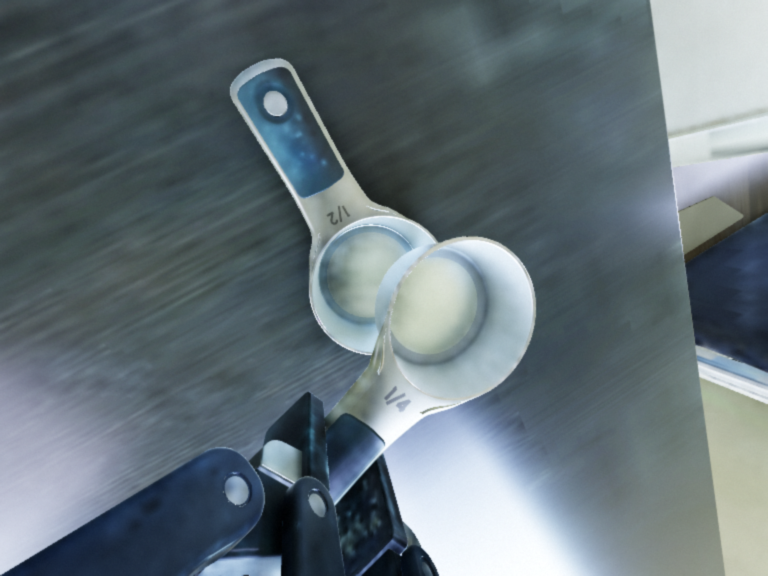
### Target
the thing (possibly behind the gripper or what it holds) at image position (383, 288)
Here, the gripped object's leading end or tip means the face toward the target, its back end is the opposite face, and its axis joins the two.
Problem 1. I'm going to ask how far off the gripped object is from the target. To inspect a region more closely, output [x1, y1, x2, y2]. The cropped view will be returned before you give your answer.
[270, 80, 630, 440]
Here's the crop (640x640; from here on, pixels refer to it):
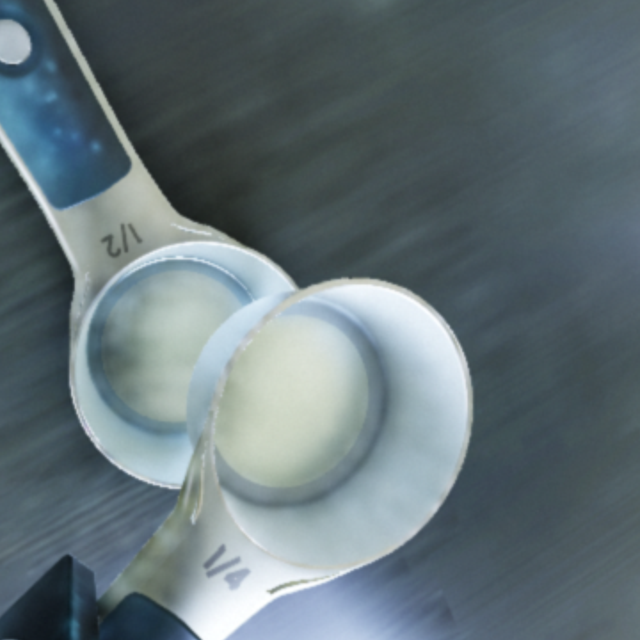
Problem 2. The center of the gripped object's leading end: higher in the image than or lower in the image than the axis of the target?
Lower
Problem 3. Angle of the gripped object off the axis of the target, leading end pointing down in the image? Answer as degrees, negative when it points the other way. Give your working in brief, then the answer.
Leading end at (290, 402)
20 mm back along its center line: (334, 424)
If it were straight, that would be at (329, 430)
The difference has a component of 6.2 px up in the image
At about 4.62 px/mm, that's 6.2 / 4.62 = 1.3 mm
Its back end leans asin(1.3 / 20) = 4° that way, so its leading end points down in the image
Final answer: 4
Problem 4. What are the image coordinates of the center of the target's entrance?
(201, 370)
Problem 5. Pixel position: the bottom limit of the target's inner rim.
(202, 484)
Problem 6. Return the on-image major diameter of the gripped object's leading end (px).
220 px
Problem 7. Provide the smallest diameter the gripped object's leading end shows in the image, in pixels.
194 px
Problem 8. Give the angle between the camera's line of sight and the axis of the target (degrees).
19 degrees
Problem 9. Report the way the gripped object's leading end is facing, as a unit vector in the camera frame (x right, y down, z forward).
[-0.29, -0.16, 0.95]
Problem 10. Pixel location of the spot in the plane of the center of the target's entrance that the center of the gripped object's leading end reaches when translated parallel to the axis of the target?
(255, 377)
